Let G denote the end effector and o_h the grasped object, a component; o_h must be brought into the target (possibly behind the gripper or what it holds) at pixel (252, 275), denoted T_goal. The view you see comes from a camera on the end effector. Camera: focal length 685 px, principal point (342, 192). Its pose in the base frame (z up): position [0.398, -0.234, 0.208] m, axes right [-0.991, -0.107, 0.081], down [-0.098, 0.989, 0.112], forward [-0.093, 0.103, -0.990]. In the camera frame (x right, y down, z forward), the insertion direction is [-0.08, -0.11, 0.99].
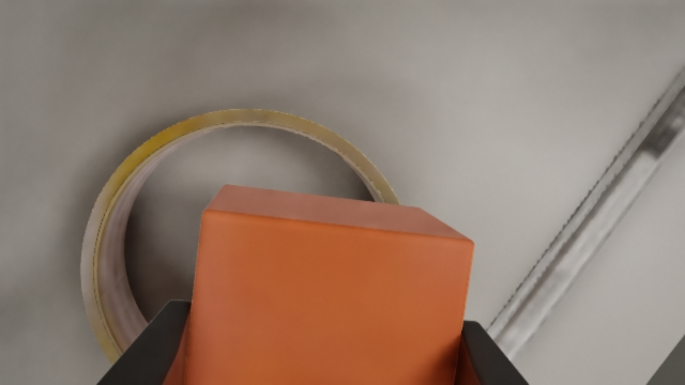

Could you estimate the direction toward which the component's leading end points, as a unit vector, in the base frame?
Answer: [0.01, 0.00, -1.00]
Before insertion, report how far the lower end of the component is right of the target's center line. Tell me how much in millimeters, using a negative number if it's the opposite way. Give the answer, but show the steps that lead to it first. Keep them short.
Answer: Leading end at (310, 297), target at (252, 275)
Gap along the axis ≈ 9.9 mm
Pushed straight in, it lands at (309, 287)
Its miss has a component of 56.7 px right
Scale that way ≈ 3.78 px/mm
Offset = 56.7 / 3.78 = 15.0 mm
Final answer: 15.0
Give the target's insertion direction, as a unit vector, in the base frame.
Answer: [0.00, 0.00, -1.00]
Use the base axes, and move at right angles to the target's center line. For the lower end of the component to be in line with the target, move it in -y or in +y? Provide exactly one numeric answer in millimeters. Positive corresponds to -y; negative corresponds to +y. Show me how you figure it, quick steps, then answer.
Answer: Move right ≈ -15.0 mm, along [-0.99, -0.11, 0.00]
Move down in the image ≈ -3.6 mm, along [-0.11, 0.99, 0.00]
y: -15.0 × -0.11 + -3.6 × 0.99 = -1.9 mm
Final answer: 1.9
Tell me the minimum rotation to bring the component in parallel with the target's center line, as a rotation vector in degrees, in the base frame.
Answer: [0, 1, 0]
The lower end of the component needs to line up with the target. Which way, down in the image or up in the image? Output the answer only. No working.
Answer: up
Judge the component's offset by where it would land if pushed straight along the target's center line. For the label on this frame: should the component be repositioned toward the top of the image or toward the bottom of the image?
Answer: Top
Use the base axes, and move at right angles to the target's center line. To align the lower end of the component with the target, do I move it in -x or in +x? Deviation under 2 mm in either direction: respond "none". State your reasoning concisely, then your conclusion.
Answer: Move right ≈ -15.0 mm, along [-0.99, -0.11, 0.00]
Move down in the image ≈ -3.6 mm, along [-0.11, 0.99, 0.00]
x: -15.0 × -0.99 + -3.6 × -0.11 = 15.2 mm
Final answer: +x
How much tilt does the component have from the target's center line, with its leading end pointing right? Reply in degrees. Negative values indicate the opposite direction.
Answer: -1
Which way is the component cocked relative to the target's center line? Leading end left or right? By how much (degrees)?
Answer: 1° left
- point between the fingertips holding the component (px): (312, 328)
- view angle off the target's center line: 14°
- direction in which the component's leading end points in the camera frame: [-0.10, -0.11, 0.99]
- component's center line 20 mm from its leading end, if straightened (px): (314, 321)
